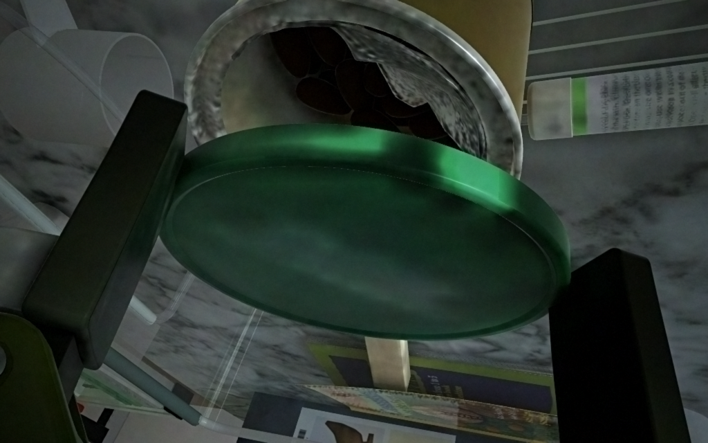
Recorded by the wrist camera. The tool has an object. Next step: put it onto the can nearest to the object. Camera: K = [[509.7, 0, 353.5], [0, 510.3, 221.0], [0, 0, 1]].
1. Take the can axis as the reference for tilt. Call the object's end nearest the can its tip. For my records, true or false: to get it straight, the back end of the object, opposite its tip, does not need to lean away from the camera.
True

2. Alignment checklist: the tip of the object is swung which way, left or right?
left

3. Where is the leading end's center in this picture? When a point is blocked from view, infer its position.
(359,252)

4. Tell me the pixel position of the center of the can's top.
(344,157)

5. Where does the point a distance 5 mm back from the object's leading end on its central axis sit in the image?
(356,272)

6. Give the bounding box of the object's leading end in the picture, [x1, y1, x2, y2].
[164, 122, 569, 319]

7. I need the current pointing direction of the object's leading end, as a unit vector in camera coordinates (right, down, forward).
[0.16, -0.87, 0.47]

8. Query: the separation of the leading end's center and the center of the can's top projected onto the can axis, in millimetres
26 mm

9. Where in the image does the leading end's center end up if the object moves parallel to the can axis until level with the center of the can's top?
(386,170)

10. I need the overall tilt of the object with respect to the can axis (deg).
11°
